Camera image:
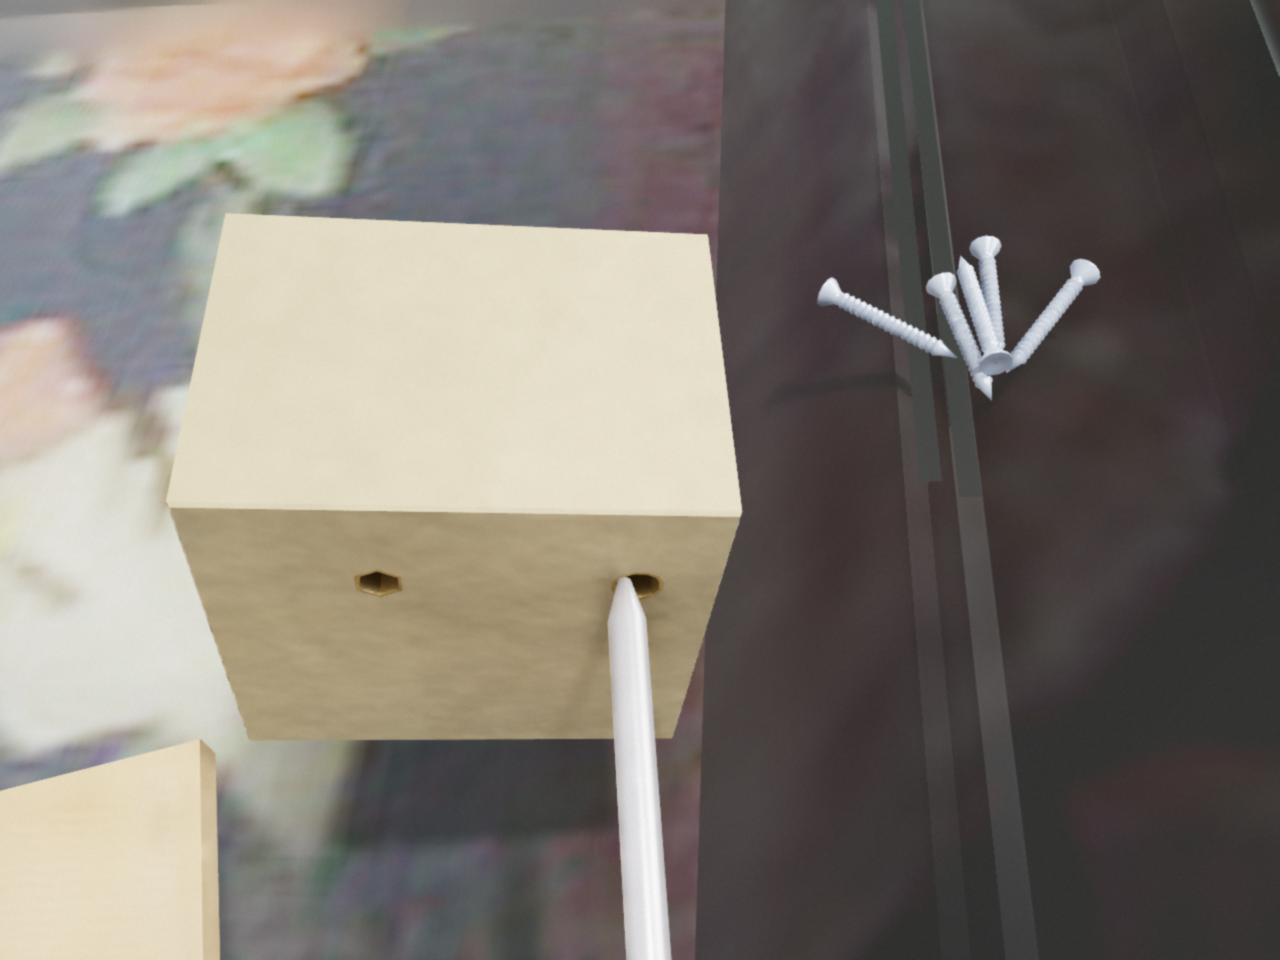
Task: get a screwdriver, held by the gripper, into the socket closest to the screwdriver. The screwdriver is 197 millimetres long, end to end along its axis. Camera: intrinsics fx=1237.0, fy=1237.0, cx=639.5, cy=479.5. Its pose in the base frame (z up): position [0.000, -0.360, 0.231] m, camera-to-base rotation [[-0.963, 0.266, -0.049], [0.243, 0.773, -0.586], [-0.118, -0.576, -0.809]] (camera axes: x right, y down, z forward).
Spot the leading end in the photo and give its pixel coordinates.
[624, 580]
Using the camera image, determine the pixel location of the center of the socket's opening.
[637, 586]
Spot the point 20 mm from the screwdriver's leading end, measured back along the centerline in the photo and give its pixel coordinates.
[632, 720]
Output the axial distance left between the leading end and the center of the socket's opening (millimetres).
0.9 mm
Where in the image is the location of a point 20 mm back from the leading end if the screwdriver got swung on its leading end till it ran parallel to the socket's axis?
[631, 716]
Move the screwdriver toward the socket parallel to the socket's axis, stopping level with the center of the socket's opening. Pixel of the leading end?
[623, 574]
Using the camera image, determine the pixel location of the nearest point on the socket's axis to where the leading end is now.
[638, 591]
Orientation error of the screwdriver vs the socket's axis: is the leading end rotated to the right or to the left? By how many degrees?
0°
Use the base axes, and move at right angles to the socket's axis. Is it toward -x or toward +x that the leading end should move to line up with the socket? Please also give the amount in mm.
-x, 1.5 mm
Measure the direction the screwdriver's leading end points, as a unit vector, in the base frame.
[-0.19, -0.98, 0.07]
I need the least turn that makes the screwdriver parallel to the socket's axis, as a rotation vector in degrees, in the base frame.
[4, -1, 0]
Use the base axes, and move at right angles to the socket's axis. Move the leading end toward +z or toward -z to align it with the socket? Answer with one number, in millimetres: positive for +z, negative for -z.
-3.4
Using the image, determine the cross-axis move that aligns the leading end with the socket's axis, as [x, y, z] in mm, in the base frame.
[-1.5, 0.3, -3.4]
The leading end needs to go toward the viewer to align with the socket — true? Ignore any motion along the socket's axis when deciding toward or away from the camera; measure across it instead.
no
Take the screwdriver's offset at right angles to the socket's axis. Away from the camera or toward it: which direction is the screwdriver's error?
Toward the camera.
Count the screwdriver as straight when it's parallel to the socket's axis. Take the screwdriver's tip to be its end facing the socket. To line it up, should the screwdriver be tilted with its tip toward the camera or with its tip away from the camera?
Tilt it 4° with its tip away from the camera.
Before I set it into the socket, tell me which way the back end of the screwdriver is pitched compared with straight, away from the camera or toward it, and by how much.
Away from the camera by 4°
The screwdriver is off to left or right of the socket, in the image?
Left
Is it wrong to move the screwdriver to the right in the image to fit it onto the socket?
No
